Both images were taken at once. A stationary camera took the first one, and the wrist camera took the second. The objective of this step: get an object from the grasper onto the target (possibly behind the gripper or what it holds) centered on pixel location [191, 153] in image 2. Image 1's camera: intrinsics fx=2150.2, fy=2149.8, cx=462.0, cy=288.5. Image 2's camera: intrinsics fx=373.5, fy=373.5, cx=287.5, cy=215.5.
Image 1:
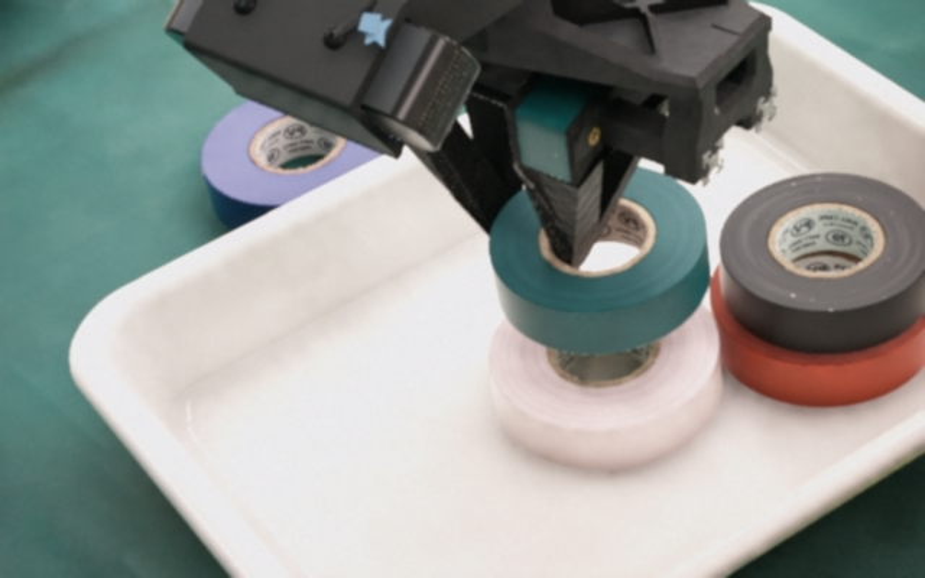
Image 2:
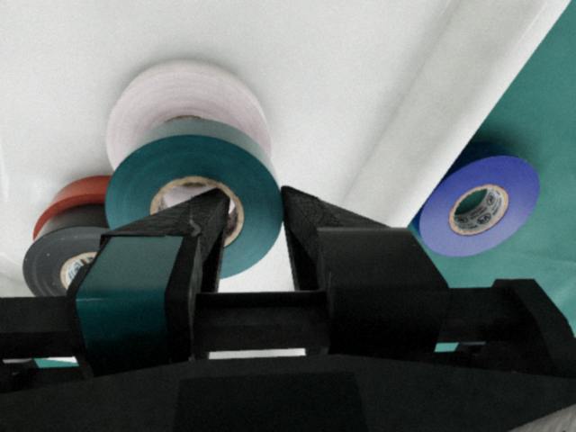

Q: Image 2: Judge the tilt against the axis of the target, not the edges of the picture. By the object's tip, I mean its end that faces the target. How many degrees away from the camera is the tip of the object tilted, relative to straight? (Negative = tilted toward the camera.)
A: 2°

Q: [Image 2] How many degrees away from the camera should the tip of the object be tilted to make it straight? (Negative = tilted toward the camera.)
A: -2°

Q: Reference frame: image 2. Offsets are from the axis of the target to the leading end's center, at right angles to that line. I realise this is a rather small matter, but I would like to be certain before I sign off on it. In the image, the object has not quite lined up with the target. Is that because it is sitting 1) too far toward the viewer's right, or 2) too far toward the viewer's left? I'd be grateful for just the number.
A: 1

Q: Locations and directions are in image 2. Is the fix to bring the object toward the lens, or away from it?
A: Toward the lens, 8.9 mm.
